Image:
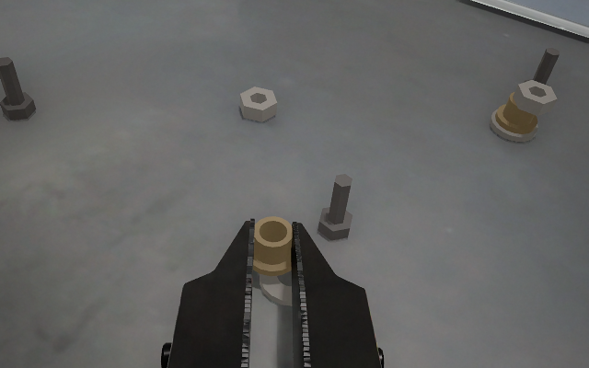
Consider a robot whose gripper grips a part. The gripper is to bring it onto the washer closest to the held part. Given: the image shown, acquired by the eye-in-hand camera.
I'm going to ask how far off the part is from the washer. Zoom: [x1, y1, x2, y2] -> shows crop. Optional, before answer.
[210, 180, 370, 340]
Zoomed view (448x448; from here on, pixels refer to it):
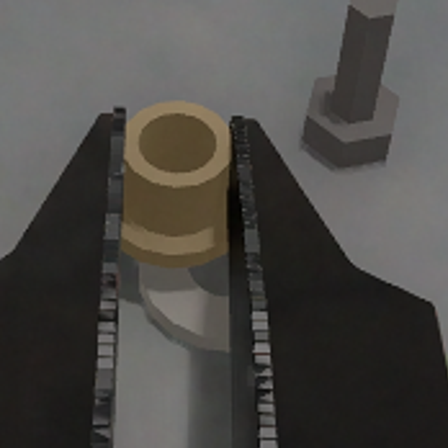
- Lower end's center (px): [174, 206]
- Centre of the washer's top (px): [225, 265]
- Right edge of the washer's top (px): [312, 274]
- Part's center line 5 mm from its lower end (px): [175, 171]
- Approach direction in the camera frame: [-0.08, 0.70, 0.71]
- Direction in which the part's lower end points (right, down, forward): [-0.06, 0.71, 0.70]
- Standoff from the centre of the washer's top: 3.5 mm
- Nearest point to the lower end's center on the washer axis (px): [228, 243]
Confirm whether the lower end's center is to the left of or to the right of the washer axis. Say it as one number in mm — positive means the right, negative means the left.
-5.3
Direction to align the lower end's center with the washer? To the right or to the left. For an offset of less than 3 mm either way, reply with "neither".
Right
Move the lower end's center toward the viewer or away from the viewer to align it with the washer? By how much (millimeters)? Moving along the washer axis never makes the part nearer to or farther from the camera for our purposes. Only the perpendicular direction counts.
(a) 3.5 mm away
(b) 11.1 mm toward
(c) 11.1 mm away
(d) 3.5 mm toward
d
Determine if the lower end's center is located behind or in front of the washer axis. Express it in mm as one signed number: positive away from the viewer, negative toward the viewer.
3.5
